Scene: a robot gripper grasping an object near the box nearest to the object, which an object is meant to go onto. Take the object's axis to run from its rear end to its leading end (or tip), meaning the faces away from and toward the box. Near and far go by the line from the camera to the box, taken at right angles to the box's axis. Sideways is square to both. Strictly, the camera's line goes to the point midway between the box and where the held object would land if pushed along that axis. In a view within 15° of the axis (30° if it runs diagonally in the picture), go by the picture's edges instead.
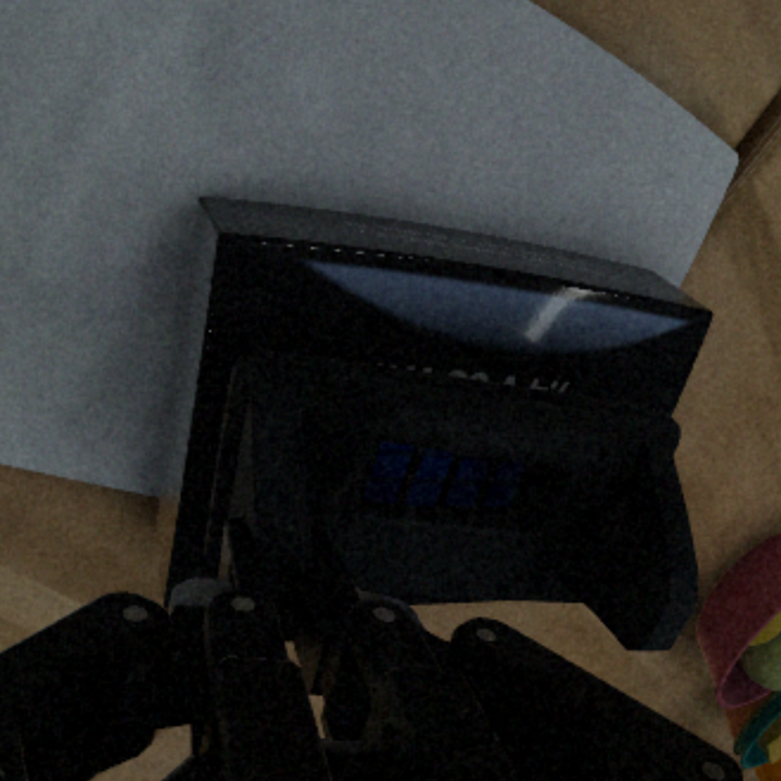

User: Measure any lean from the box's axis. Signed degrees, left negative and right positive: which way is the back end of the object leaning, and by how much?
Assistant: -3.6°
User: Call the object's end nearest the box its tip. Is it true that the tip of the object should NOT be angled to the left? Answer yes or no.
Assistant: no
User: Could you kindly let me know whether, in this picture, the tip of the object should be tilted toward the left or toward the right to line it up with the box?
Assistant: The tip should be tilted toward the left.
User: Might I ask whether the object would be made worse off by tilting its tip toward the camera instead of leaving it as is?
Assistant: No
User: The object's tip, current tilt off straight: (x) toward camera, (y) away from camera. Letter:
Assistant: y
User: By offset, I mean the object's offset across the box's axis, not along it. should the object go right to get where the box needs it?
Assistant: yes
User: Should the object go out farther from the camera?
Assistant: Yes
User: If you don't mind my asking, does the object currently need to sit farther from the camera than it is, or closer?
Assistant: farther
